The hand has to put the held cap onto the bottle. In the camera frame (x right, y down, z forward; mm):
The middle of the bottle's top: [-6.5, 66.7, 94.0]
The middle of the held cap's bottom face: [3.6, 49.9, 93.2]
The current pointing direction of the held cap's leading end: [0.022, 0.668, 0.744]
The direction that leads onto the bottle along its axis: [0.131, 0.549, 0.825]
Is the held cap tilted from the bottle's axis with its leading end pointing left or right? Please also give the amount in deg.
6° left
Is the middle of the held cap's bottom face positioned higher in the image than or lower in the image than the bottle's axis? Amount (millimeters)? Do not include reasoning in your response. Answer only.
13.5 mm higher
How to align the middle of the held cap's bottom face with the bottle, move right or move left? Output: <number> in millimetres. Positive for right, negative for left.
-11.3
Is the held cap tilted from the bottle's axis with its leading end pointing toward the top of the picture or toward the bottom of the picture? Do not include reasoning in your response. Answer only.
Down
